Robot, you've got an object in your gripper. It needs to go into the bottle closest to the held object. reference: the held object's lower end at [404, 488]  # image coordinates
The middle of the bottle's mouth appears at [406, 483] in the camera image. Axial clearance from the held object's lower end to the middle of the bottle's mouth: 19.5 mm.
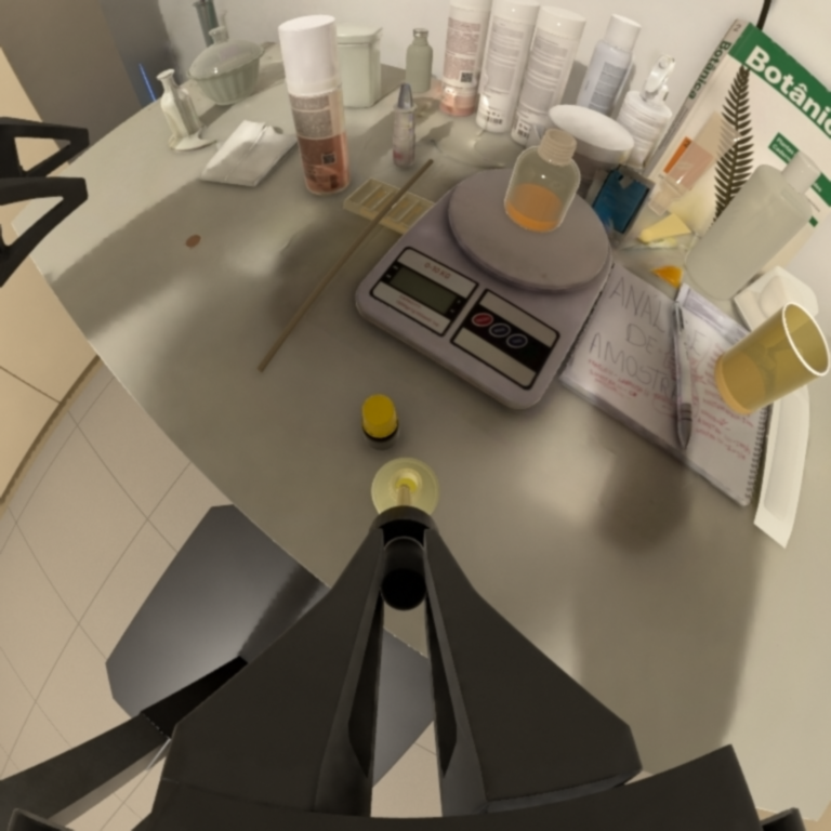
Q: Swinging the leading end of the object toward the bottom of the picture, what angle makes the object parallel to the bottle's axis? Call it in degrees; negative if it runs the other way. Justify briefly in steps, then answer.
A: Leading end at [404, 488]
50 mm back along its center line: [403, 526]
If it were straight, that would be at [405, 466]
The difference has a component of 58.2 px toward the bottom of the picture
At about 2.83 px/mm, that's 58.2 / 2.83 = 20.6 mm
Its back end leans asin(20.6 / 50) = 24° that way, so its leading end points toward the top of the picture
Final answer: 24

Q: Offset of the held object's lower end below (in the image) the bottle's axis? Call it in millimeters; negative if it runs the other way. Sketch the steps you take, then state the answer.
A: Leading end at [404, 488], bottle at [406, 483]
Gap along the axis ≈ 19.5 mm
Pushed straight in, it lands at [403, 493]
Its miss has a component of 10.8 px toward the bottom of the picture
Scale that way ≈ 1.91 px/mm
Offset = 10.8 / 1.91 = 5.7 mm
Final answer: 5.7

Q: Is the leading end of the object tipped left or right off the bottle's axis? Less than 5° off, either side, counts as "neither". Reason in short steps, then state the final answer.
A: Leading end at [404, 488]
50 mm back along its center line: [403, 526]
If it were straight, that would be at [405, 466]
The difference has a component of 1.6 px left
At about 2.87 px/mm, that's 1.6 / 2.87 = 0.6 mm
Its back end leans asin(0.6 / 50) = 1° that way, so its leading end points right
Final answer: neither

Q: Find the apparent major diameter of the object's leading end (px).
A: 12

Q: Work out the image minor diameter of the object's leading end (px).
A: 11

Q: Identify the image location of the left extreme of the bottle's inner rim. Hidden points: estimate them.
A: [395, 482]

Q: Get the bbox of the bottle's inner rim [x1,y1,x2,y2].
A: [395, 472, 417, 493]

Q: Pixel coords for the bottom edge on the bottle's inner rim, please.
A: [406, 493]

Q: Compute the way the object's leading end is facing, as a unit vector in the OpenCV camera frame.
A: [-0.03, -0.10, 1.00]

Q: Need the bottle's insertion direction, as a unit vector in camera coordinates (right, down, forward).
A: [-0.04, 0.32, 0.95]
